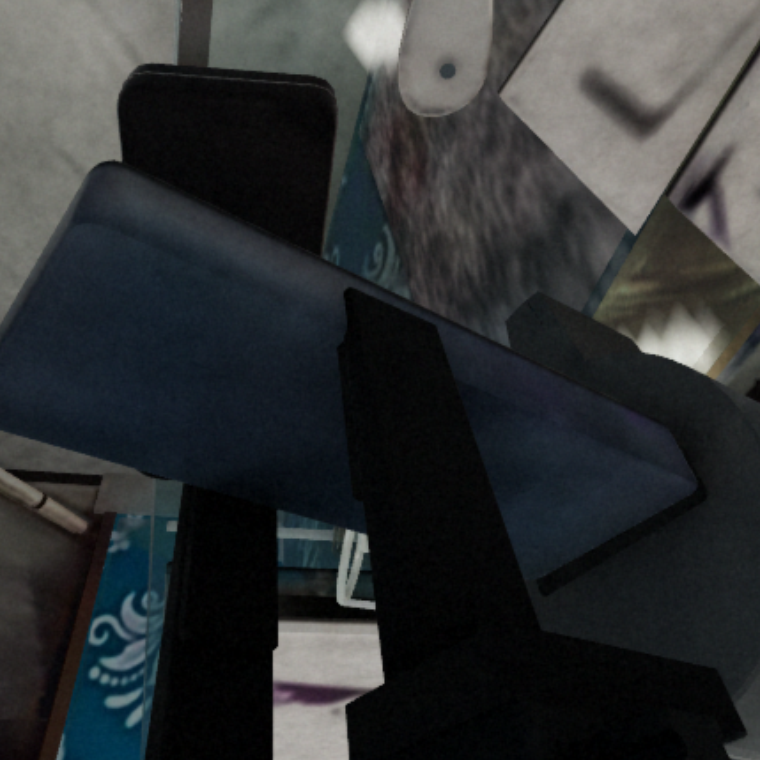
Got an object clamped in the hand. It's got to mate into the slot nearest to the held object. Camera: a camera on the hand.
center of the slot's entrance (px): (605, 517)
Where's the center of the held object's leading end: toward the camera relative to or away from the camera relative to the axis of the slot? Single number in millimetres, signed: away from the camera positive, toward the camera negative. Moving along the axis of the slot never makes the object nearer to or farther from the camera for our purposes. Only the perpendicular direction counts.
-1.6
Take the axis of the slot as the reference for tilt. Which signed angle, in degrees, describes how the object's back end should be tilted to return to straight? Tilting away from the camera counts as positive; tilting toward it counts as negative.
+4°
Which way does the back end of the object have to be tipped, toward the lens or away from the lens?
Away from the lens
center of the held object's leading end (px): (599, 507)
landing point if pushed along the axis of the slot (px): (610, 511)
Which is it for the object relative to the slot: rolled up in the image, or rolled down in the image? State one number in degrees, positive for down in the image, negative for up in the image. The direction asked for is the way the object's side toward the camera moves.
1
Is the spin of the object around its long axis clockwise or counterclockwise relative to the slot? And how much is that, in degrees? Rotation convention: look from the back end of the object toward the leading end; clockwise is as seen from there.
clockwise, 1°
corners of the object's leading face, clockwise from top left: (518, 520), (667, 426), (702, 490), (536, 582)
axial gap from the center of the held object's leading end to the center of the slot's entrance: 4.7 mm
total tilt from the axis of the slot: 4°
